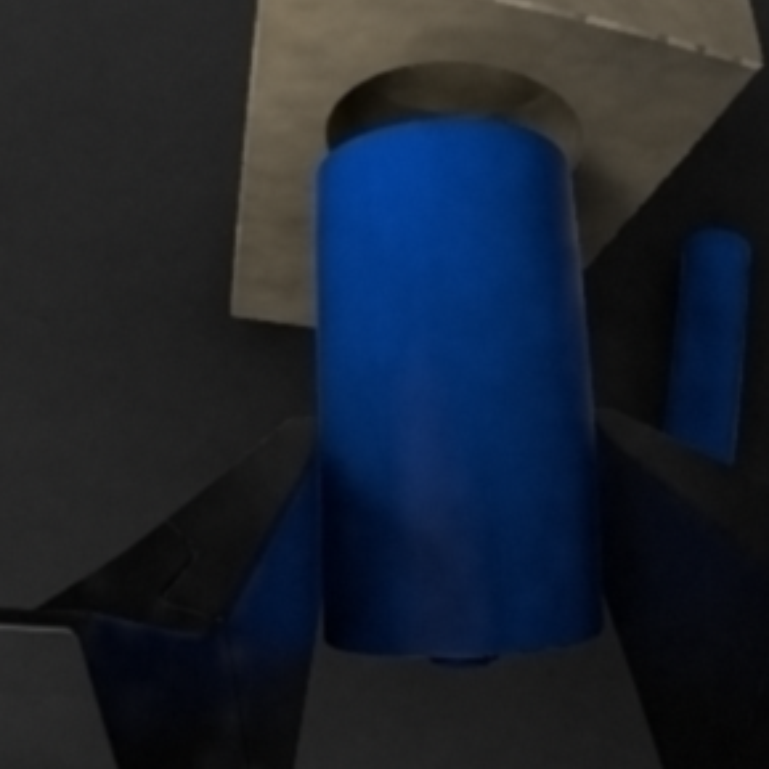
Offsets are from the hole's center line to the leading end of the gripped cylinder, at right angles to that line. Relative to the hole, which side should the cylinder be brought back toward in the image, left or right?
Right

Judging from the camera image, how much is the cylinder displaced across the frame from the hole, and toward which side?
2 mm toward the left

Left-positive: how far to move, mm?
-2 mm

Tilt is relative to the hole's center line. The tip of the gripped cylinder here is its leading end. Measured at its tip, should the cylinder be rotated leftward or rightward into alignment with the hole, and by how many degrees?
Rightward, 6°

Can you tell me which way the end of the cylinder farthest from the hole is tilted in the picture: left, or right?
Right

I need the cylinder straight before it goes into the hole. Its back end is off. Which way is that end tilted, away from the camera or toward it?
Away from the camera.

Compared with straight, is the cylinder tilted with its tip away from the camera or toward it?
It's tilted with its tip toward the camera.

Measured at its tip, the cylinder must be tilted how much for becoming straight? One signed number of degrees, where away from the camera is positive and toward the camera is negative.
+9°
